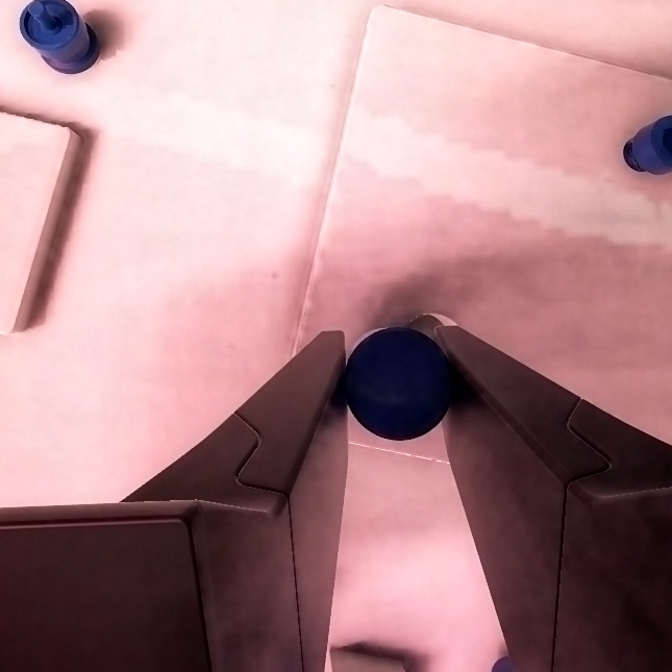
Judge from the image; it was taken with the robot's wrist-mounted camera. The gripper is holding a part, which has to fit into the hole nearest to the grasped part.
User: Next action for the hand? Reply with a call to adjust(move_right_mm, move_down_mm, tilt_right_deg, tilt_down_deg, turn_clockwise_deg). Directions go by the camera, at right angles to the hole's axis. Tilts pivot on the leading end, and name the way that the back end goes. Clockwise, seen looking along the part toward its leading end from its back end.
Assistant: adjust(12.2, -2.7, 7, 3, 0)
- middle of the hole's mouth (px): (431, 350)
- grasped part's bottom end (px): (383, 364)
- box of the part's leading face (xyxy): [348, 328, 419, 401]
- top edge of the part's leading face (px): (383, 328)
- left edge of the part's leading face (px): (348, 364)
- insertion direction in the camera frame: [-0.10, 0.13, 0.99]
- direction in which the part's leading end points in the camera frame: [0.02, 0.18, 0.98]
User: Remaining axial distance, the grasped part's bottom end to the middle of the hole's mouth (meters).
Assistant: Can't tell exactly when looking along the axis: roughly 0.0000 to 0.0140 m. A side view would help.
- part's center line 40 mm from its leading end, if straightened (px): (424, 391)
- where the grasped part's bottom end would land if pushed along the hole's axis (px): (380, 362)
